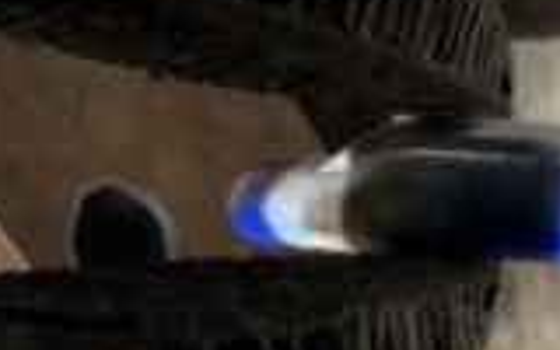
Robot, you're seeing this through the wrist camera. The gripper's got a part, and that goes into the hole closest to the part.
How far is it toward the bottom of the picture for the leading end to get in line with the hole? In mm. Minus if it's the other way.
-1.2
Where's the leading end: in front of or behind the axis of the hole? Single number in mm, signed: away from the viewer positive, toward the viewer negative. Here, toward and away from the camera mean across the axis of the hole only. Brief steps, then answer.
Leading end at [260, 198], hole at [123, 239]
Gap along the axis ≈ 19.0 mm
Pushed straight in, it lands at [148, 241]
Its miss has a component of 22.1 px away from the viewer
Scale that way ≈ 8.43 px/mm
Offset = 22.1 / 8.43 = 2.6 mm
Answer: 2.6
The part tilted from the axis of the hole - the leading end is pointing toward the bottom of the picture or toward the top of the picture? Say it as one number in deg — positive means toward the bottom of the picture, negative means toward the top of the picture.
-13
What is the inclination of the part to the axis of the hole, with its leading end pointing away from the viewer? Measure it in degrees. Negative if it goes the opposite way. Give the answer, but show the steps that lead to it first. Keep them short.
Leading end at [260, 198]
30 mm back along its center line: [439, 206]
If it were straight, that would be at [460, 121]
The difference has a component of 43.6 px toward the viewer
At about 8.13 px/mm, that's 43.6 / 8.13 = 5.4 mm
Its tail end leans asin(5.4 / 30) = 10° that way, so its leading end points away from the viewer
Answer: 10
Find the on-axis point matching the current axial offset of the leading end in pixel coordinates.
[235, 195]
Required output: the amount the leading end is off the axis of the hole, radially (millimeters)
2.9
